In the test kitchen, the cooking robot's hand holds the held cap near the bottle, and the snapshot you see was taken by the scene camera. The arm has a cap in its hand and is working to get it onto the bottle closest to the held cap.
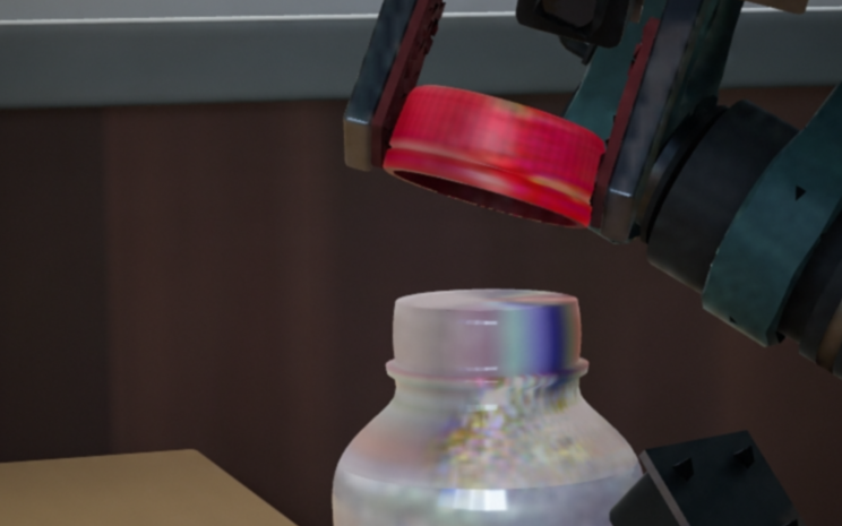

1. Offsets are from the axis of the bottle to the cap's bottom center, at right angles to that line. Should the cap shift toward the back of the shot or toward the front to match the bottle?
Toward the back
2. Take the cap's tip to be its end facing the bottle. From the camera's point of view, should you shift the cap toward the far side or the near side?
The far side
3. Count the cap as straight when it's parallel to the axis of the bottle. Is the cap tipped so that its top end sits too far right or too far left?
right
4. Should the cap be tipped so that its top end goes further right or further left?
left
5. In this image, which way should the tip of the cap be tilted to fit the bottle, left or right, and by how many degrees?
Right, 17 degrees
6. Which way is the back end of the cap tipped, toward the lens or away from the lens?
Away from the lens
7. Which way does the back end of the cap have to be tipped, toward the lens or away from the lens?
Toward the lens
